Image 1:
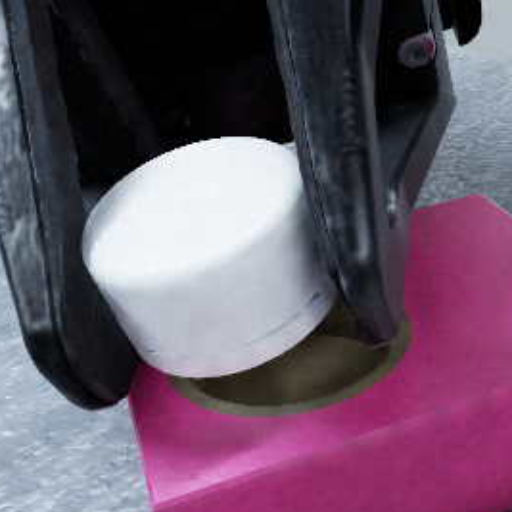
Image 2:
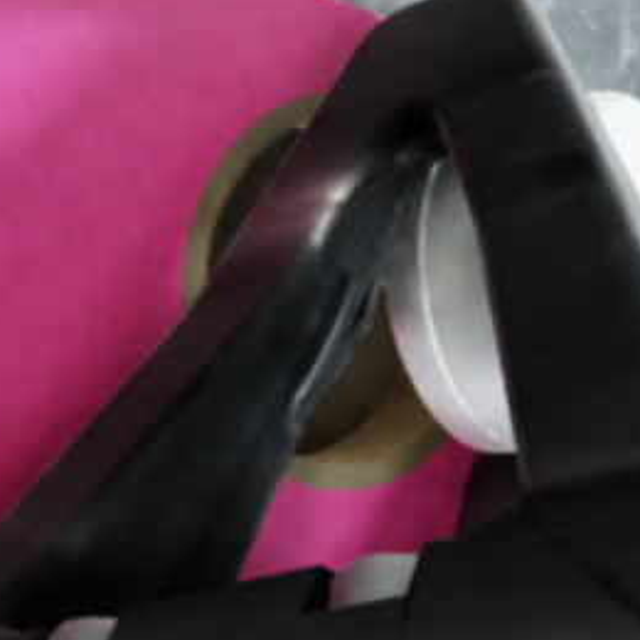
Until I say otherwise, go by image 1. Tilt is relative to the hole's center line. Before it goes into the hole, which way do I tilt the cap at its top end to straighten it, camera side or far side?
Far side
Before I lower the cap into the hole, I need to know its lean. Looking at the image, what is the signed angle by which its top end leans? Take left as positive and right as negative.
10°
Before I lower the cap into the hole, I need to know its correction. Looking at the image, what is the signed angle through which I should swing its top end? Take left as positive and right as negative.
-10°
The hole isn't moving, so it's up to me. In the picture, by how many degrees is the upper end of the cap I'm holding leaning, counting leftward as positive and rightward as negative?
10°
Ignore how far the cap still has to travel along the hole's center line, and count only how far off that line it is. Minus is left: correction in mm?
6.1 mm
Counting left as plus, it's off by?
6.1 mm
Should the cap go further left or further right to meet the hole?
right
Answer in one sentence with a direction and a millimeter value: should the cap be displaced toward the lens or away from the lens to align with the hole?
It should be displaced 2.9 mm away from the lens.
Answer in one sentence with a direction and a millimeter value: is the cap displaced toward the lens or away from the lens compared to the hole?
It is displaced 2.9 mm toward the lens.
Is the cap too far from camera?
No
